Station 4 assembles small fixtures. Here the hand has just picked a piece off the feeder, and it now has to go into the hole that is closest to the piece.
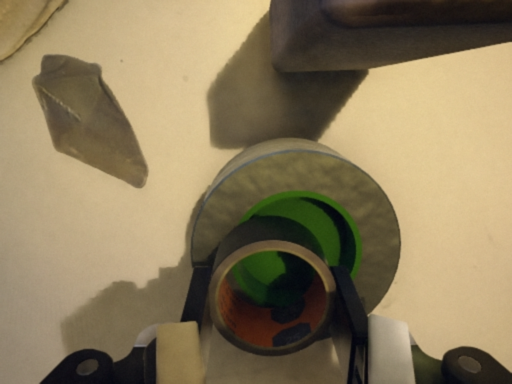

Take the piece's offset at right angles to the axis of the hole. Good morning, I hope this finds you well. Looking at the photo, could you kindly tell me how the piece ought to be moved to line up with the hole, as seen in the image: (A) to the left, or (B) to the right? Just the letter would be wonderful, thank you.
B

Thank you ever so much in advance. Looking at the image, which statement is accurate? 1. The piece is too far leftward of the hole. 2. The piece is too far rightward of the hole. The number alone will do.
1

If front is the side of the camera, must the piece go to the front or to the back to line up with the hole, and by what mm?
To the front, 2.2 mm.
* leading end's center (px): [270, 267]
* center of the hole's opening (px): [296, 254]
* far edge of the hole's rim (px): [305, 307]
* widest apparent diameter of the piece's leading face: 110 px
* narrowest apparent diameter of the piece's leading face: 100 px
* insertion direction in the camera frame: [-0.01, -0.26, 0.96]
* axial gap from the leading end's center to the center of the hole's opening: 3.1 mm
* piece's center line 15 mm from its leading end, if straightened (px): [272, 285]
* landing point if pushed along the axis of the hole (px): [269, 264]
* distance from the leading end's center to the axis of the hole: 11.8 mm
